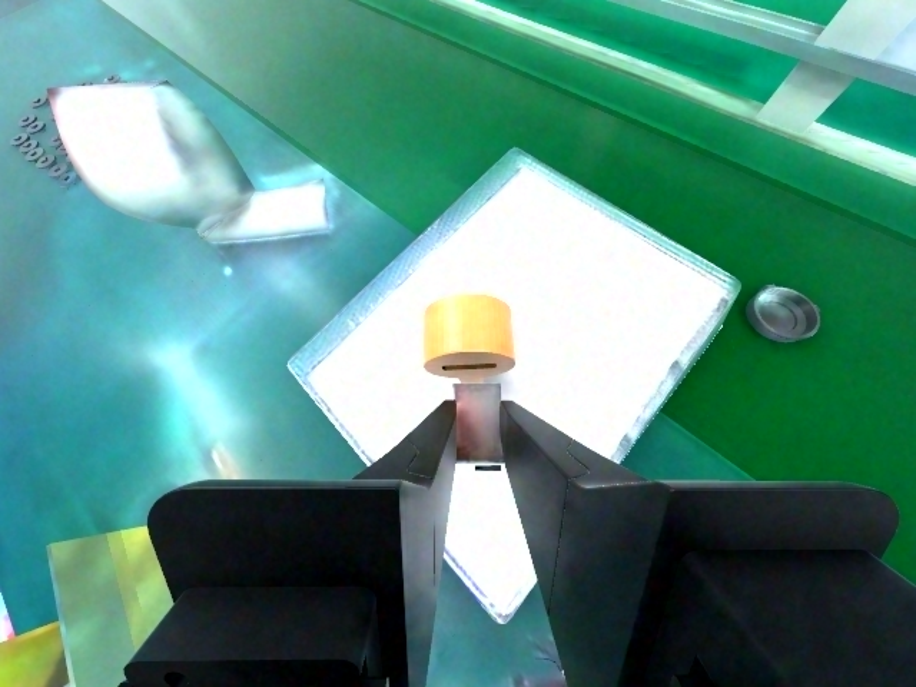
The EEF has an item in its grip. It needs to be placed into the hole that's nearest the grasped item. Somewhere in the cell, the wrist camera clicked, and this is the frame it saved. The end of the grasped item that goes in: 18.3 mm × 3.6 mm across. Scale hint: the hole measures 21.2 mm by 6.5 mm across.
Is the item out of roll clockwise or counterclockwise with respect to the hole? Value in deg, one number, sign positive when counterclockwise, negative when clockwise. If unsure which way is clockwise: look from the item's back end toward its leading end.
-5
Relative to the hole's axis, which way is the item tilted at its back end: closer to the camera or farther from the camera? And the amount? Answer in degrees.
3° closer
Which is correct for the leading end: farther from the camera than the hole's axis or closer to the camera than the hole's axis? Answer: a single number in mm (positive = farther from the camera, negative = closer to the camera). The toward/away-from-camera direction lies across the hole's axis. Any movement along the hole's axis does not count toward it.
-0.1
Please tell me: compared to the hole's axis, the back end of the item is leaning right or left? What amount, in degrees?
1° left
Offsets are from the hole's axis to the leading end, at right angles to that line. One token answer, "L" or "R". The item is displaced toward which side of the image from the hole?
R
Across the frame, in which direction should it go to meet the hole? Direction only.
left
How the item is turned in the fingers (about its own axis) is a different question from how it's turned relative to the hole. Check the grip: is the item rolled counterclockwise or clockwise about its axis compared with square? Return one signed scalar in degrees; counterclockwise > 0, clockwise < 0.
2
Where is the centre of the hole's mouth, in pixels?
x=469, y=367
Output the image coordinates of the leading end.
x=476, y=383
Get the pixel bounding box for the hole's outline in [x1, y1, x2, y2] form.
[442, 363, 496, 370]
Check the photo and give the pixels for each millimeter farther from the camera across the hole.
0.7
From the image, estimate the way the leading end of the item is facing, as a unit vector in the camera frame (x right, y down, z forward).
[0.00, -0.91, 0.41]
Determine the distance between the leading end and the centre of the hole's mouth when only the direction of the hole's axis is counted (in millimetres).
6.7
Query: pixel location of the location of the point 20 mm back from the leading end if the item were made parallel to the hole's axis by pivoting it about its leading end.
x=478, y=438
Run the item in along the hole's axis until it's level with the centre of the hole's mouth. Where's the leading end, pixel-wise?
x=475, y=366
